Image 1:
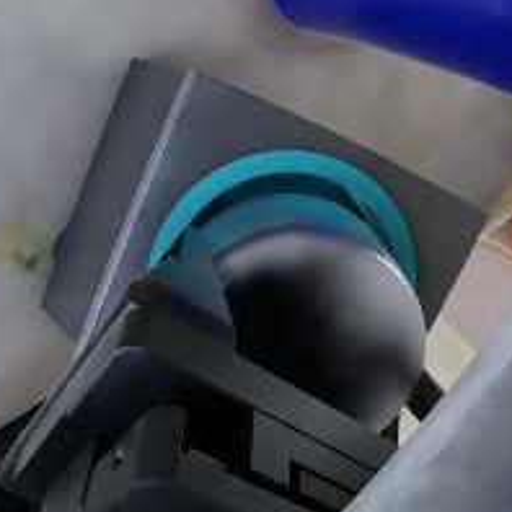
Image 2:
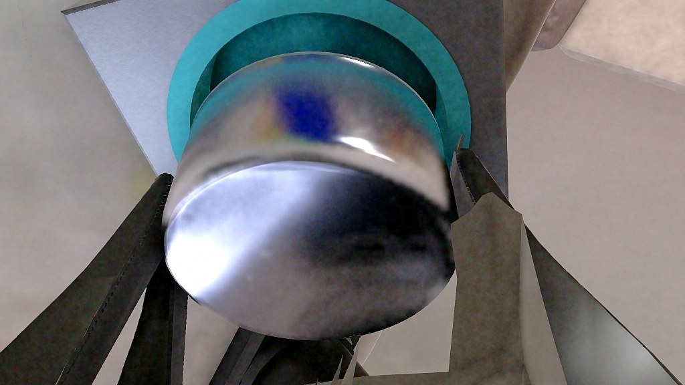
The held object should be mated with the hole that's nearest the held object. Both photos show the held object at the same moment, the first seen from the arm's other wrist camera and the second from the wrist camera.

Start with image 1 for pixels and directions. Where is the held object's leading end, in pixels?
(281, 305)
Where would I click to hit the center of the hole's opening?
(286, 290)
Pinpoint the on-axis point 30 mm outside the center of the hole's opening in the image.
(310, 325)
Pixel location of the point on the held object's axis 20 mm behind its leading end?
(292, 336)
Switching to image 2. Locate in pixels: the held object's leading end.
(317, 165)
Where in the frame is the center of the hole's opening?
(318, 144)
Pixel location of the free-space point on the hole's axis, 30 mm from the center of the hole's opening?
(310, 209)
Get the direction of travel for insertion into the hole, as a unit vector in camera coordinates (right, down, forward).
[0.02, -0.60, 0.80]
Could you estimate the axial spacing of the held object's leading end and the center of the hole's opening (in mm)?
5.0
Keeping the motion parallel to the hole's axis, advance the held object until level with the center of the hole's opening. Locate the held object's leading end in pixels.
(318, 156)
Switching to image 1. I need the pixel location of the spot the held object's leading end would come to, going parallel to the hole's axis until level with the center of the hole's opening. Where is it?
(277, 300)
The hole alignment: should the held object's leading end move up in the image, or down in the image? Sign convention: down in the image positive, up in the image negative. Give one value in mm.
-3.0
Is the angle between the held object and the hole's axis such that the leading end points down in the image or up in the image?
Up
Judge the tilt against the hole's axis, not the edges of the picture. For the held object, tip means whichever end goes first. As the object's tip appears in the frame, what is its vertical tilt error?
Tip tilted up
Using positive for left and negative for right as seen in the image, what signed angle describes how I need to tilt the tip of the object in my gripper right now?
2°
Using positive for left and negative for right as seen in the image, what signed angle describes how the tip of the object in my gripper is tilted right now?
-2°
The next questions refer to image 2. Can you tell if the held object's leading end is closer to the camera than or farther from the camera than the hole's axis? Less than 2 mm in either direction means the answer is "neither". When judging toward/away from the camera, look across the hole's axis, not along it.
Farther
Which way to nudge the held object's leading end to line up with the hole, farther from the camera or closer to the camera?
Closer
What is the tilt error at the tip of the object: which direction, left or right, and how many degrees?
Left, 3°
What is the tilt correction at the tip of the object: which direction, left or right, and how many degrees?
Right, 3°
